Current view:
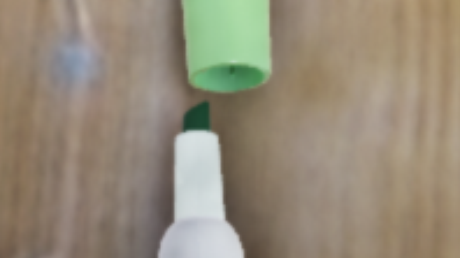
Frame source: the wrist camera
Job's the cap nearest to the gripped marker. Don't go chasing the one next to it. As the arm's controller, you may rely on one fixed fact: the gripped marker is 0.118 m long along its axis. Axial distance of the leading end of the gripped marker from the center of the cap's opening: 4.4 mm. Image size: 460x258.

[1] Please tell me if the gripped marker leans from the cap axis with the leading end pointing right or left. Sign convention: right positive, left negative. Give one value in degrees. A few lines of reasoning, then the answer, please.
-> Leading end at (200, 101)
20 mm back along its center line: (203, 205)
If it were straight, that would be at (205, 205)
The difference has a component of 1.6 px left
At about 5.37 px/mm, that's 1.6 / 5.37 = 0.3 mm
Its tail end leans asin(0.3 / 20) = 1° that way, so its leading end points right
Answer: 1
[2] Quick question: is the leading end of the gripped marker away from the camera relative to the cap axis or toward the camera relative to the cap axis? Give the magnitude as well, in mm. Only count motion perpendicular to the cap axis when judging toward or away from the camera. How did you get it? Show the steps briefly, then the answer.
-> Leading end at (200, 101), cap at (229, 78)
Gap along the axis ≈ 4.4 mm
Pushed straight in, it lands at (199, 78)
Its miss has a component of 1.4 px toward the camera
Scale that way ≈ 1.89 px/mm
Offset = 1.4 / 1.89 = 0.7 mm
Answer: toward, 0.7 mm
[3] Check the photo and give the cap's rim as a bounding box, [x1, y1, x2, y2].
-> [194, 65, 264, 90]
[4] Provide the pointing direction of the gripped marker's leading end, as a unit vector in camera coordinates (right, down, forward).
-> [-0.03, -0.99, 0.10]
